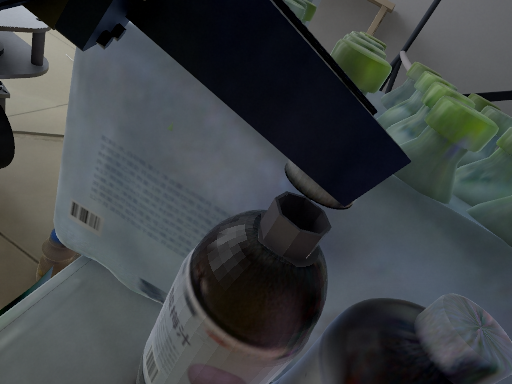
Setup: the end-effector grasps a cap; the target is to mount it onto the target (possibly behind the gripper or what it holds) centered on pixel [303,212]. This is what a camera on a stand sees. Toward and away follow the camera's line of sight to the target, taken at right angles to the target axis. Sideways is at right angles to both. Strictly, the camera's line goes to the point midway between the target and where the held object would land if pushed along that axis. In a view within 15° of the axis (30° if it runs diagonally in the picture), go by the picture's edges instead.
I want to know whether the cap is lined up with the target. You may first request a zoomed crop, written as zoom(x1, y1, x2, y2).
zoom(250, 150, 380, 280)
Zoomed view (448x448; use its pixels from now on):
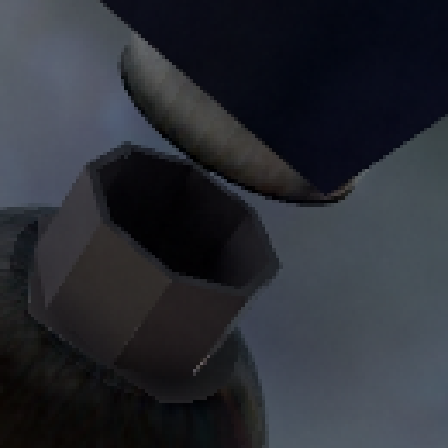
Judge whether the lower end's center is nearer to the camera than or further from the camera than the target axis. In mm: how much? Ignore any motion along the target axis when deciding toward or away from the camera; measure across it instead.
8 mm further
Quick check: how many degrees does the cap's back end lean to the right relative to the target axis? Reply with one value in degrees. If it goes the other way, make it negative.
-1
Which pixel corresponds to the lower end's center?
(238, 114)
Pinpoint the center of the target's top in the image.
(184, 215)
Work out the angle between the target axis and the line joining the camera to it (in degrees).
59
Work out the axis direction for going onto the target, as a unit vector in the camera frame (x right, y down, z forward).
[-0.41, 0.74, 0.53]
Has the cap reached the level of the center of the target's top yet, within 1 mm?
No
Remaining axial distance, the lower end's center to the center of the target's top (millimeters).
12 mm
